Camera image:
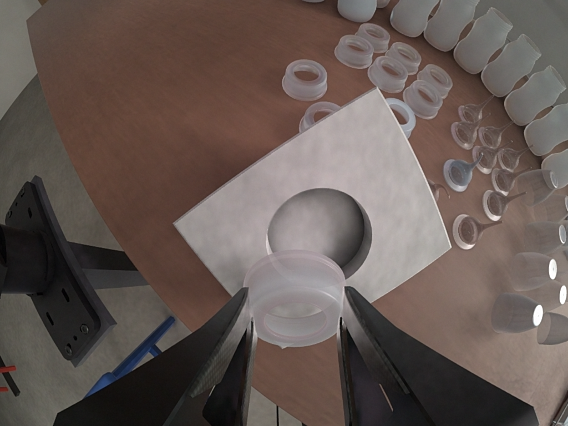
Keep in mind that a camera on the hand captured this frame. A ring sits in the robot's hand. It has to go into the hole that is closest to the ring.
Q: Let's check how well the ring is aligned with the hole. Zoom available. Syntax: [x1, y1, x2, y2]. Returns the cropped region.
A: [170, 120, 420, 370]
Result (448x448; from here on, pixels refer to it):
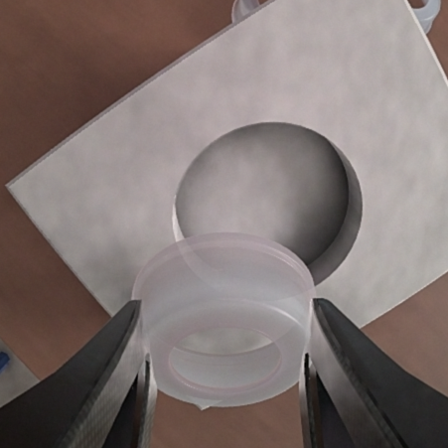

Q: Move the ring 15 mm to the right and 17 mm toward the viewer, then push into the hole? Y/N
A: No. Swing the ring's tail end 4° to the right and 12° toward the viewer, pivoting on its leading end. Then make that move, and guide it straight in.

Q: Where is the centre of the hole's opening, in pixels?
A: (270, 218)

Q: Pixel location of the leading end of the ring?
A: (223, 303)

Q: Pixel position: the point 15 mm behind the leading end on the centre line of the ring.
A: (225, 351)

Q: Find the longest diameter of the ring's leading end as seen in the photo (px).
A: 182 px

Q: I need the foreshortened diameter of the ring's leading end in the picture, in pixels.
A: 126 px

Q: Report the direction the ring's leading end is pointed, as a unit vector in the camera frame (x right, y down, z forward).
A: [0.01, -0.48, 0.88]

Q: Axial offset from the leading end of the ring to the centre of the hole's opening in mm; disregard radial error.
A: 6 mm

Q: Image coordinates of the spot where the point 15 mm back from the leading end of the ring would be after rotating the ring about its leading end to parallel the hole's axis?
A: (226, 340)

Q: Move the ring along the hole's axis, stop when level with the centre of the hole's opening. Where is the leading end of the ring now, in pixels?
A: (222, 291)
